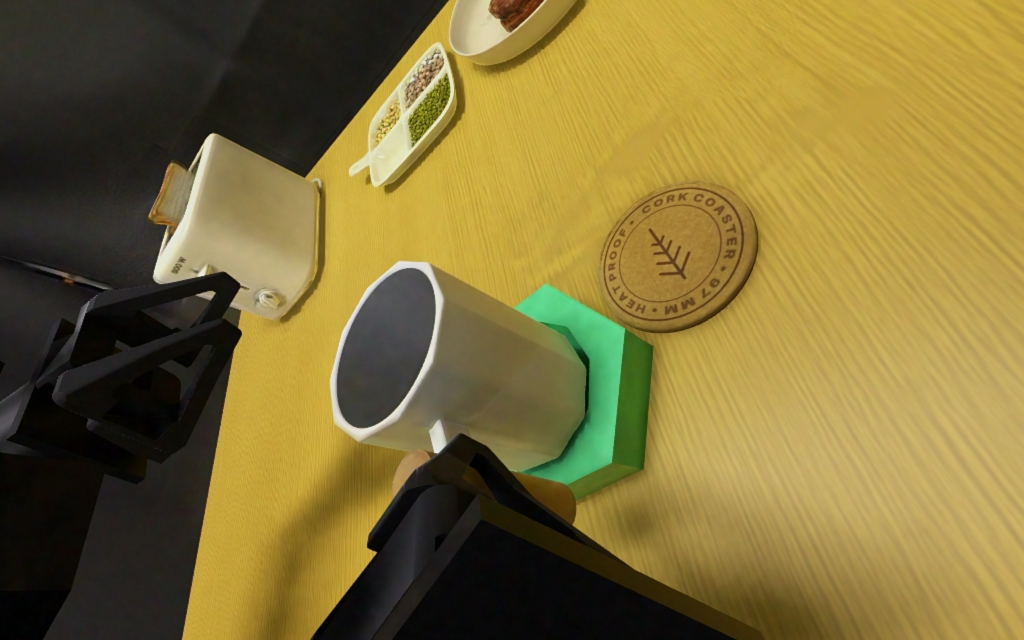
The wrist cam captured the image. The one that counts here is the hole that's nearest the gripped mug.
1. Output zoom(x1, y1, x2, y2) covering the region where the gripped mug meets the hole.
zoom(300, 240, 620, 560)
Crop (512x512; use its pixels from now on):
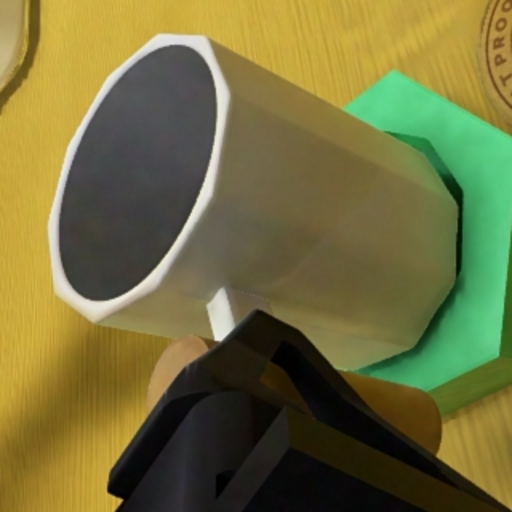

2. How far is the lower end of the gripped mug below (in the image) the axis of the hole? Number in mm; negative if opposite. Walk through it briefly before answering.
Leading end at (368, 252), hole at (366, 239)
Gap along the axis ≈ 1.6 mm
Pushed straight in, it lands at (371, 253)
Its miss has a component of 12.1 px down in the image
Scale that way ≈ 2.7 px/mm
Offset = 12.1 / 2.7 = 4.5 mm
Final answer: +4.5

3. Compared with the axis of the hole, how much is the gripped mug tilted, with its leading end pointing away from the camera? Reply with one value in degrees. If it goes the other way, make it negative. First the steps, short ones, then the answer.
Leading end at (368, 252)
50 mm back along its center line: (270, 218)
If it were straight, that would be at (271, 221)
The difference has a component of 1.1 px away from the camera
At about 2.02 px/mm, that's 1.1 / 2.02 = 0.5 mm
Its tail end leans asin(0.5 / 50) = 1° that way, so its leading end points towards the camera
Final answer: -1

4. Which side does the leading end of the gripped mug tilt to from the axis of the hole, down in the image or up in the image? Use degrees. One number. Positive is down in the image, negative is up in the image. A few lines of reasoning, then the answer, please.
Leading end at (368, 252)
50 mm back along its center line: (270, 218)
If it were straight, that would be at (271, 221)
The difference has a component of 2.7 px up in the image
At about 3.12 px/mm, that's 2.7 / 3.12 = 0.9 mm
Its tail end leans asin(0.9 / 50) = 1° that way, so its leading end points down in the image
Final answer: +1

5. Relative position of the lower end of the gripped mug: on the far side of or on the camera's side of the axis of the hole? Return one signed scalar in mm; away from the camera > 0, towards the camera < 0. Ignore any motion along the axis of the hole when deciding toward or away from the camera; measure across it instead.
-4.5

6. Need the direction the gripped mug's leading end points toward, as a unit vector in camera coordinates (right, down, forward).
[0.66, 0.34, 0.67]
